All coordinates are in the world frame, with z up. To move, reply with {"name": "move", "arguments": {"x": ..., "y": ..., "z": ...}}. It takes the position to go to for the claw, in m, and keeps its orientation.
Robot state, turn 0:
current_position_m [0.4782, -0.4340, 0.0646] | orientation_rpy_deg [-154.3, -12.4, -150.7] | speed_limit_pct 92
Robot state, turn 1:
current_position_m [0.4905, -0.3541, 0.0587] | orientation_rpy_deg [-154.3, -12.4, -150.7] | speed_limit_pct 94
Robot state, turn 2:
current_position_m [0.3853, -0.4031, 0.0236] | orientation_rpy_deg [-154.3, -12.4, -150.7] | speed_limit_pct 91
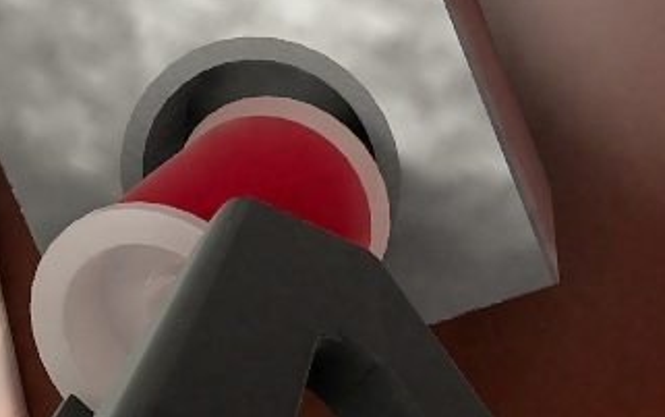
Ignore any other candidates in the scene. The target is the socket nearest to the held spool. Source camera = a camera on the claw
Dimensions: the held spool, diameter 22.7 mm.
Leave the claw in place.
{"name": "move", "arguments": {"x": 0.3853, "y": -0.4031, "z": 0.0236}}
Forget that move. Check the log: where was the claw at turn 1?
[0.4905, -0.3541, 0.0587]
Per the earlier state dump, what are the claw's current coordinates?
[0.3853, -0.4031, 0.0236]
